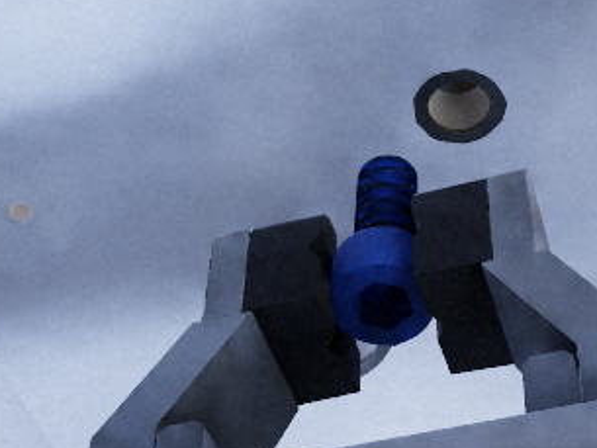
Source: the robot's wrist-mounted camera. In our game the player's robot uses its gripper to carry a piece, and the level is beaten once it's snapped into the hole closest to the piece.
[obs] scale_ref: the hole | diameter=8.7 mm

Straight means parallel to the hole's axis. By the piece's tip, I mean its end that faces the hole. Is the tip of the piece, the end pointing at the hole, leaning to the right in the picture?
Yes
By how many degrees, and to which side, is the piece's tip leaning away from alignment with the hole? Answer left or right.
2 degrees, right
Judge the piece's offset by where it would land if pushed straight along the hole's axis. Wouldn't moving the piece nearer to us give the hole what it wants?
Yes
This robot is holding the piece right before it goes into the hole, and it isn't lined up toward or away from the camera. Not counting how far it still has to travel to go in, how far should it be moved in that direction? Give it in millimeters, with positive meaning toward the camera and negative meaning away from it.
+3.3 mm
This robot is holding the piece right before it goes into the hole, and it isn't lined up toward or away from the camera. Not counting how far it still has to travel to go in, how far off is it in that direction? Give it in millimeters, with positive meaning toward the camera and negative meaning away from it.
-3.3 mm
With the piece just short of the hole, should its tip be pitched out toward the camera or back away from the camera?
Out toward the camera
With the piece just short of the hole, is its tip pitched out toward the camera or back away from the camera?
Back away from the camera
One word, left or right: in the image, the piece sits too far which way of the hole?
left
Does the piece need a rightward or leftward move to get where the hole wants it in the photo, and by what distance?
Rightward, 10.2 mm
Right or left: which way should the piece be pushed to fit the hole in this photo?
It should be pushed to the right.
